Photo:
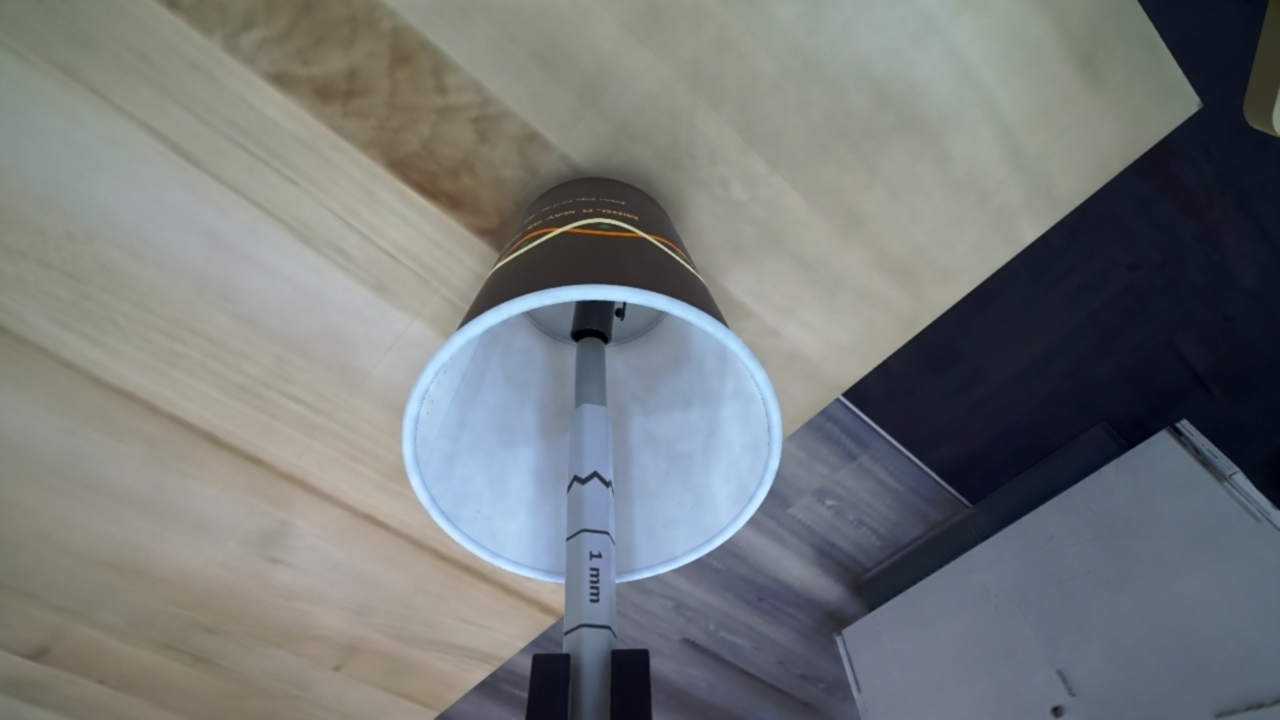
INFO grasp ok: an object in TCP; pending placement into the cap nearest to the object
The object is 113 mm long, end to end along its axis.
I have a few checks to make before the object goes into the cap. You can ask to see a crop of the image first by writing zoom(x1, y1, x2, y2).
zoom(510, 310, 670, 470)
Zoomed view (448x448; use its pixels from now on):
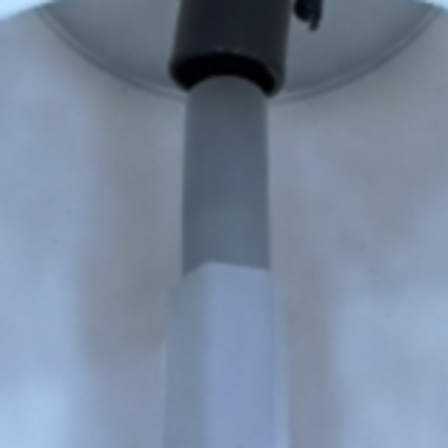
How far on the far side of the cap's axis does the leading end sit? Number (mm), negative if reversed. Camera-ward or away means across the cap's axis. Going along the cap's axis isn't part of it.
+0.5
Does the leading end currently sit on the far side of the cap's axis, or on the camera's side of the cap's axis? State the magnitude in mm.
0.5 mm to the far side
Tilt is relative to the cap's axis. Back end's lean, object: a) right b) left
a
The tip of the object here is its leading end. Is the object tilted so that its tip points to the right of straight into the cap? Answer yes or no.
no
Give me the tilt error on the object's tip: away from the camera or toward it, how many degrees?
Away from the camera, 21°
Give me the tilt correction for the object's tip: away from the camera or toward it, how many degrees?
Toward the camera, 21°
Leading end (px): (226, 107)
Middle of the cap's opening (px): (226, 78)
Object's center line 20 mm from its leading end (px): (225, 248)
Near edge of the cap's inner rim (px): (229, 56)
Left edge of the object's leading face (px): (183, 104)
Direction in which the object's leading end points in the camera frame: [-0.05, -0.70, 0.71]
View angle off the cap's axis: 63 degrees
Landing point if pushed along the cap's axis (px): (229, 81)
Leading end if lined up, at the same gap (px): (222, 104)
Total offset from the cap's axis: 0.6 mm
